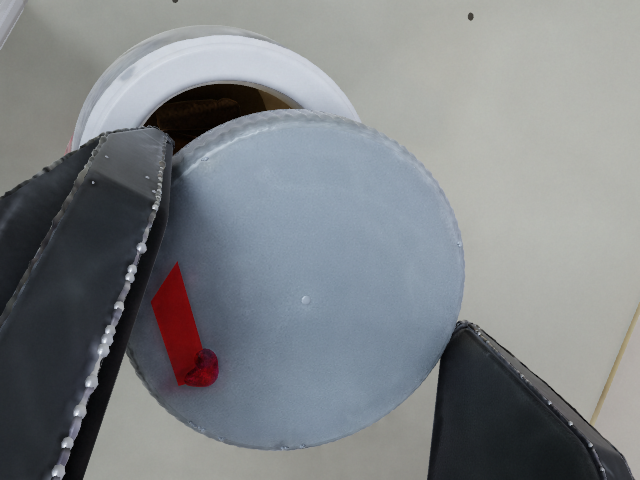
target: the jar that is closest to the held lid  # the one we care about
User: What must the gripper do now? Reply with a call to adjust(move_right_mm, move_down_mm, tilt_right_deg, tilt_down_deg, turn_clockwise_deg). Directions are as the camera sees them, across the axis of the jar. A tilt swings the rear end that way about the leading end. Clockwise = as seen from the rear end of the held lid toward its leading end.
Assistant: adjust(-7.6, -12.8, 0, 0, 0)
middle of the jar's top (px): (235, 192)
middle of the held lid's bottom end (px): (291, 277)
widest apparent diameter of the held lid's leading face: 334 px
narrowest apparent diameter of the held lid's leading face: 306 px
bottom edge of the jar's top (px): (240, 328)
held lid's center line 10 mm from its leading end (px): (307, 301)
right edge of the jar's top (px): (372, 186)
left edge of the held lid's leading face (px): (117, 293)
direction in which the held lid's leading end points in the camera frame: [-0.26, -0.27, 0.93]
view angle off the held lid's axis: 23°
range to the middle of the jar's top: 9.1 cm
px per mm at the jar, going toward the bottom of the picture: 6.5
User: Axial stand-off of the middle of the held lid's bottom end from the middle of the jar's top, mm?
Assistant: Hard to tell from nearly end-on: roughly 1 to 12 mm. A look from the side would help.
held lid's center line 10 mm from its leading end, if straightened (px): (307, 301)
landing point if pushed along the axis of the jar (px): (285, 269)
